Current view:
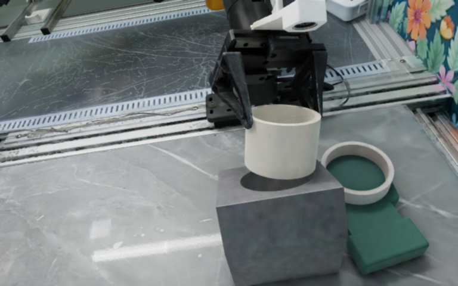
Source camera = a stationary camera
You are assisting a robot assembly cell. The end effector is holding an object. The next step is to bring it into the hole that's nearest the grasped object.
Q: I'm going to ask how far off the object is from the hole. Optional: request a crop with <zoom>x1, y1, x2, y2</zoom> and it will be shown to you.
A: <zoom>200, 70, 370, 240</zoom>
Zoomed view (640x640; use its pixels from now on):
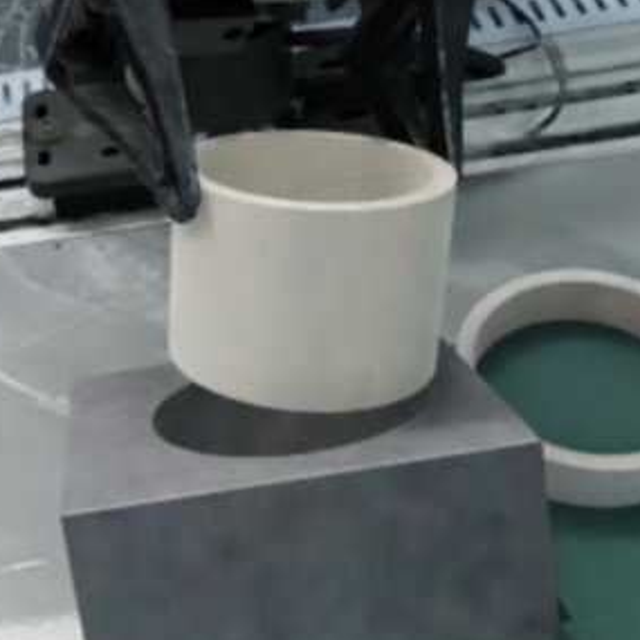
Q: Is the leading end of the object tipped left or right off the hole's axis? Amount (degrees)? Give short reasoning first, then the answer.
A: Leading end at [300, 350]
50 mm back along its center line: [311, 194]
If it were straight, that would be at [278, 190]
The difference has a component of 31.6 px right
At about 3.46 px/mm, that's 31.6 / 3.46 = 9.1 mm
Its tail end leans asin(9.1 / 50) = 10° that way, so its leading end points left
So: Left, 10°
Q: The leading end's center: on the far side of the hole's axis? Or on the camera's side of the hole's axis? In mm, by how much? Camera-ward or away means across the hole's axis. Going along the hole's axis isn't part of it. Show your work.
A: Leading end at [300, 350], hole at [289, 401]
Gap along the axis ≈ 12.1 mm
Pushed straight in, it lands at [305, 387]
Its miss has a component of 11.8 px away from the camera
Scale that way ≈ 1.12 px/mm
Offset = 11.8 / 1.12 = 10.5 mm
So: Far side, 10.5 mm
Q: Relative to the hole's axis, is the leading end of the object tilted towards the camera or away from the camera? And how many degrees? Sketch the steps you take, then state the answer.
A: If it were straight, the object would be seen about 72° from end-on
It's seen about 65° from end-on
Its tail end leans 72 - 65 = 7° towards the camera, so its leading end points away from the camera
So: Away, 7°
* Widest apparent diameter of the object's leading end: 267 px
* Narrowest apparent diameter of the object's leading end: 110 px
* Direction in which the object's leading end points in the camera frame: [-0.01, 0.93, 0.37]
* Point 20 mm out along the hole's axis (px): [280, 338]
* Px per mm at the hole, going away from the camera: 1.2
